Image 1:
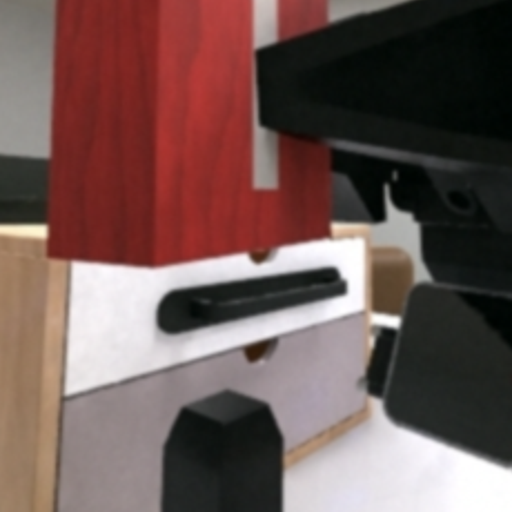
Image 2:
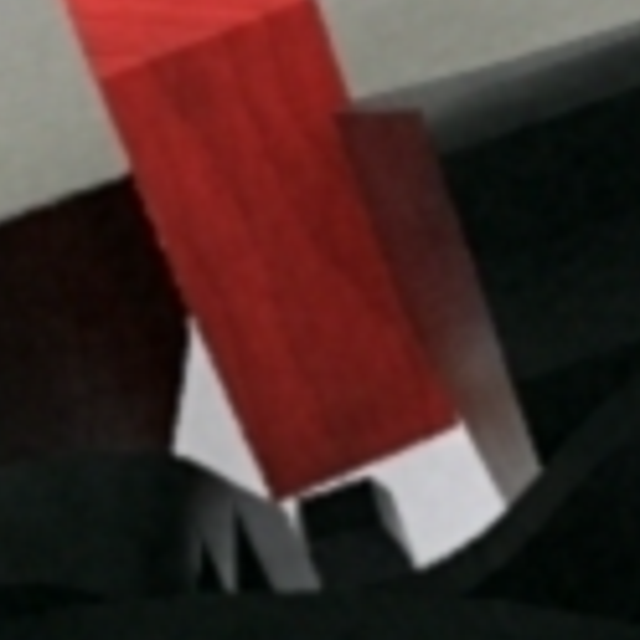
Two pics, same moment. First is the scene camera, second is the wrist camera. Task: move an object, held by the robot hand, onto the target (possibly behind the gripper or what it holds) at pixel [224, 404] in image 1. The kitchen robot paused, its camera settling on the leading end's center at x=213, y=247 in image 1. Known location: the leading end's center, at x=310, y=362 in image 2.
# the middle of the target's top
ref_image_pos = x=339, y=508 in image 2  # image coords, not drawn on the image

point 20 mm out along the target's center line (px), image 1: x=227, y=259
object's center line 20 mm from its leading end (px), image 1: x=214, y=114
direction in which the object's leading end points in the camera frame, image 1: [0.01, 1.00, -0.09]
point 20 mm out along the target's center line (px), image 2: x=288, y=382
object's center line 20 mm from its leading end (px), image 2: x=251, y=211
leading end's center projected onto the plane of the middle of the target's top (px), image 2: x=363, y=499
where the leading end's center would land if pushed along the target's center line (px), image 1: x=209, y=399
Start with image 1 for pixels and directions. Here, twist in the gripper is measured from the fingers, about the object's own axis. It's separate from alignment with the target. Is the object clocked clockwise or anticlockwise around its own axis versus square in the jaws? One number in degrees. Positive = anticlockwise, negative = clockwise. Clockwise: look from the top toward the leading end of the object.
12
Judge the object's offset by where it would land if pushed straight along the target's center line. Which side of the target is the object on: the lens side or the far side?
the far side
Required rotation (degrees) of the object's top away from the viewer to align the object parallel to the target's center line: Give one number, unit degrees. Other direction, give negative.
1
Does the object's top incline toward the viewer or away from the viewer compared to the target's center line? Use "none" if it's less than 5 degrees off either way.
none
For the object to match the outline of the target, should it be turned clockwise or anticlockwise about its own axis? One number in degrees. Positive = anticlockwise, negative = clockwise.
-13
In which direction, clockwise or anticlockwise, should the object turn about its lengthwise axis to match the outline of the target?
clockwise
